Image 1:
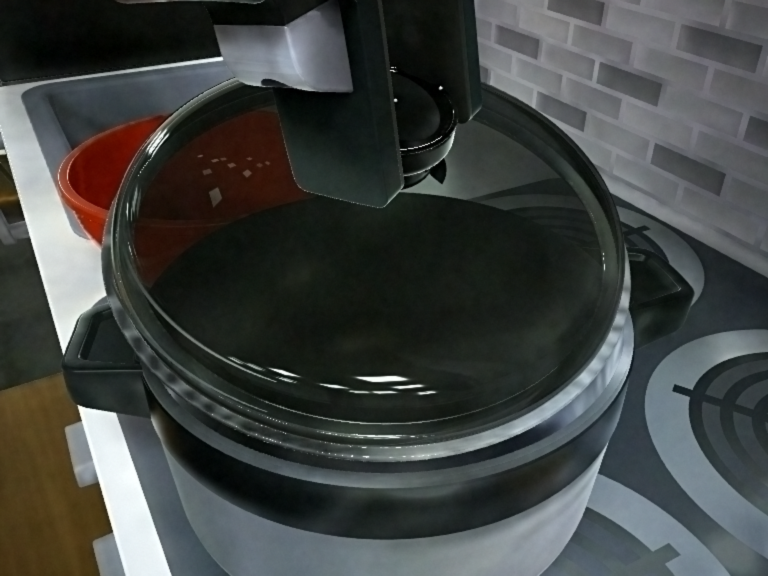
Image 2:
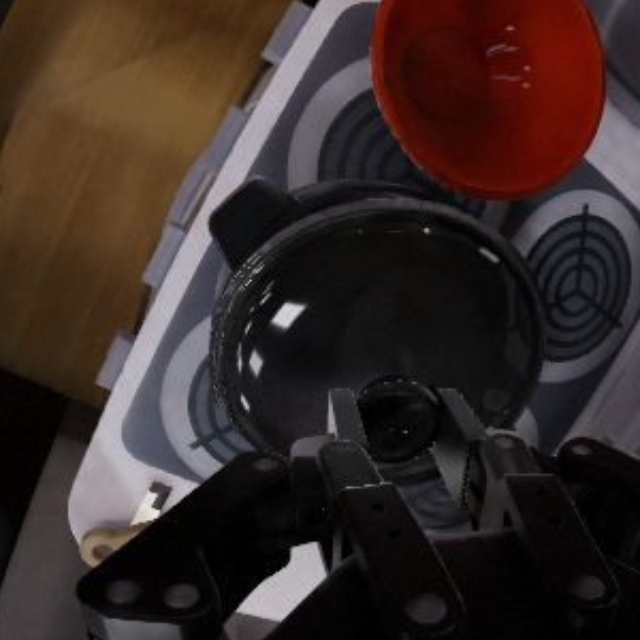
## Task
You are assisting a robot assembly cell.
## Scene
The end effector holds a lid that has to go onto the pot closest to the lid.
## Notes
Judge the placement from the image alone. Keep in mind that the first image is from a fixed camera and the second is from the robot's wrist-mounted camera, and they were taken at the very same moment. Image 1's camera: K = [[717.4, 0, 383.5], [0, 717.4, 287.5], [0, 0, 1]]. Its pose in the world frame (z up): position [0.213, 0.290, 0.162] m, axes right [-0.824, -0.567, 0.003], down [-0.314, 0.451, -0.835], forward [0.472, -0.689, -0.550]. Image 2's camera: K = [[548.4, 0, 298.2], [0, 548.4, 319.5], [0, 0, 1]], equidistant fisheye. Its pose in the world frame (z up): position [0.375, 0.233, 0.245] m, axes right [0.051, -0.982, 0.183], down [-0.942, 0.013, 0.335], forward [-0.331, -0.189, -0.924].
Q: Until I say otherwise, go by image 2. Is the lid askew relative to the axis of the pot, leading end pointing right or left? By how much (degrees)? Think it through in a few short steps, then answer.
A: Leading end at (382, 361)
30 mm back along its center line: (394, 418)
If it were straight, that would be at (413, 400)
The difference has a component of 16.4 px left
At about 3.06 px/mm, that's 16.4 / 3.06 = 5.4 mm
Its rear end leans asin(5.4 / 30) = 10° that way, so its leading end points right
Answer: 10° right

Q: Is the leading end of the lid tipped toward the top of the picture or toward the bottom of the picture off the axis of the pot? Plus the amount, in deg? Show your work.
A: Leading end at (382, 361)
30 mm back along its center line: (394, 418)
If it were straight, that would be at (413, 400)
The difference has a component of 17.9 px toward the bottom of the picture
At about 2.86 px/mm, that's 17.9 / 2.86 = 6.3 mm
Its rear end leans asin(6.3 / 30) = 12° that way, so its leading end points toward the top of the picture
Answer: 12° up

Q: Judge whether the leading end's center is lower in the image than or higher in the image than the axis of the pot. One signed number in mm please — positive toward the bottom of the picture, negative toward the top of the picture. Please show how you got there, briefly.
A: Leading end at (382, 361), pot at (368, 343)
Gap along the axis ≈ 18.9 mm
Pushed straight on, it lands at (366, 341)
Its miss has a component of 2.3 px toward the top of the picture
Scale that way ≈ 2.42 px/mm
Offset = 2.3 / 2.42 = 1.0 mm
Answer: -1.0

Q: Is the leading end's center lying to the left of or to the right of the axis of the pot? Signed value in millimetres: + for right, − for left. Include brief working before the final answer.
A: Leading end at (382, 361), pot at (368, 343)
Gap along the axis ≈ 18.9 mm
Pushed straight on, it lands at (366, 341)
Its miss has a component of 2.4 px left
Scale that way ≈ 2.5 px/mm
Offset = 2.4 / 2.5 = 1.0 mm
Answer: -1.0
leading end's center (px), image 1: (372, 232)
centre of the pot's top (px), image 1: (377, 297)
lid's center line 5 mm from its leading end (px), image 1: (373, 217)
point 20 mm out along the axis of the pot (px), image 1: (377, 228)
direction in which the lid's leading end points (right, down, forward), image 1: [-0.09, 0.66, 0.75]
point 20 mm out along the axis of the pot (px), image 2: (385, 364)
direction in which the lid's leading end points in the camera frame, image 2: [0.00, -0.53, 0.85]
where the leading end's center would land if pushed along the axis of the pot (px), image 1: (372, 298)

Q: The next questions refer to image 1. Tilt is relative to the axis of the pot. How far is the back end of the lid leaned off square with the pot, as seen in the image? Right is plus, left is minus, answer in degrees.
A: 5°

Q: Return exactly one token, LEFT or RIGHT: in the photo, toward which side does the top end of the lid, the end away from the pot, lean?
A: RIGHT

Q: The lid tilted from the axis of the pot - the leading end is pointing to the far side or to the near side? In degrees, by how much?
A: 15° to the far side

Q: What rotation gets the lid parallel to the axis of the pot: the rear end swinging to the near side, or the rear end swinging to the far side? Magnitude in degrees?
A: 15° to the far side

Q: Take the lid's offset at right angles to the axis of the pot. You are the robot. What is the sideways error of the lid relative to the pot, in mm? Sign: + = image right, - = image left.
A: -1.3 mm

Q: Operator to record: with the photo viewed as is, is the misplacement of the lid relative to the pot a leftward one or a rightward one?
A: Leftward
